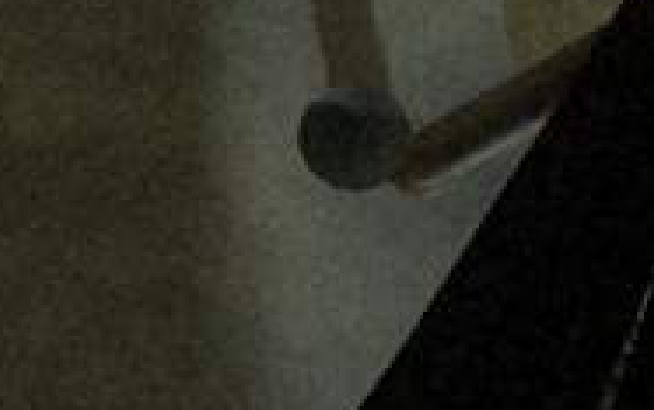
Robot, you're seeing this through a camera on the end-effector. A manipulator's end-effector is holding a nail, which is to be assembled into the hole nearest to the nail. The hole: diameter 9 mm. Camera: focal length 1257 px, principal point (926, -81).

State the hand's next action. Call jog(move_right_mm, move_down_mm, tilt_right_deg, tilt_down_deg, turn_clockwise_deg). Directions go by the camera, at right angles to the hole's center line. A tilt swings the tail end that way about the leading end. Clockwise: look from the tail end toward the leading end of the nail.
jog(-3.5, -2.8, -11, 9, 0)

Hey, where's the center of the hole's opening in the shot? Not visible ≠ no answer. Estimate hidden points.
(356, 136)

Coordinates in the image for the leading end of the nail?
(406, 169)

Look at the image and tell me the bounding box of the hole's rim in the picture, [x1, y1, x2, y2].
[297, 82, 412, 192]

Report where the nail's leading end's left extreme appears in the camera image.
(377, 159)

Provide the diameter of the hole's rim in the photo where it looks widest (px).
115

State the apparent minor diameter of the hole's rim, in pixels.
108

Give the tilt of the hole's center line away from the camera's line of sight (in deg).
25

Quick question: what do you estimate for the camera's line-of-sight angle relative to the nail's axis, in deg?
40

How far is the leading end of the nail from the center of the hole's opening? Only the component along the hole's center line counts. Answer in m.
0.0031 m

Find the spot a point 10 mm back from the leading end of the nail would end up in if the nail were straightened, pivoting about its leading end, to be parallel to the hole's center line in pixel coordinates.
(461, 137)

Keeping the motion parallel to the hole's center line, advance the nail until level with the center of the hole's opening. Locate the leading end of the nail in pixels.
(391, 178)

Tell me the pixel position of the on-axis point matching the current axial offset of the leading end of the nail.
(371, 126)

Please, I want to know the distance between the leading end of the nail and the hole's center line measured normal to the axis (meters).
0.0045
